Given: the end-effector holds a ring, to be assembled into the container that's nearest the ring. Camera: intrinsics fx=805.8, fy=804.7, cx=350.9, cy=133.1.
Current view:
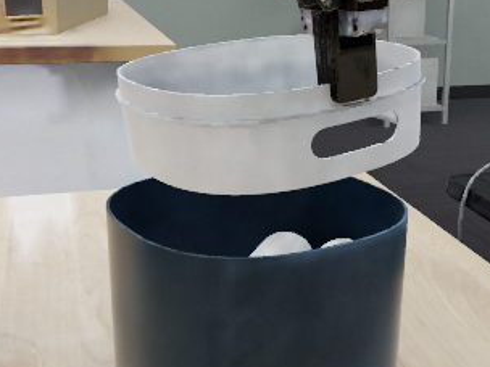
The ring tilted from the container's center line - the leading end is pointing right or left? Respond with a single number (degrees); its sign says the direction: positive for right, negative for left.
4.9
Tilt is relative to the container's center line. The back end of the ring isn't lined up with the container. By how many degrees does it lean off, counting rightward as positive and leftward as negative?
-4.9°
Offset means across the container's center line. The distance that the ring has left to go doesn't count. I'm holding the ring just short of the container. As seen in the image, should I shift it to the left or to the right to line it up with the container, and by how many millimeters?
To the left, 8.1 mm
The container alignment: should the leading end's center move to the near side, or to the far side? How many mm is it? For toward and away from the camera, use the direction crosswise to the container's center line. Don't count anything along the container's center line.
Unclear from this view: probably between 7.0 mm to the near side and 4.0 mm to the far side. I'd look again from closer, or from another side.
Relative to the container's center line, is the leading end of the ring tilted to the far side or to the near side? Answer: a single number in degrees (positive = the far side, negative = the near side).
2.5
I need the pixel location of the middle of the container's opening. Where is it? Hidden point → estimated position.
(258, 203)
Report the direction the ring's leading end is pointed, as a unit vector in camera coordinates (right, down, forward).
[0.05, 0.96, 0.28]
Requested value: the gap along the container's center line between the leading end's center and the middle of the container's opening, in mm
28.0 mm
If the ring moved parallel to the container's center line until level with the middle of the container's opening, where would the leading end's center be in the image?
(275, 200)
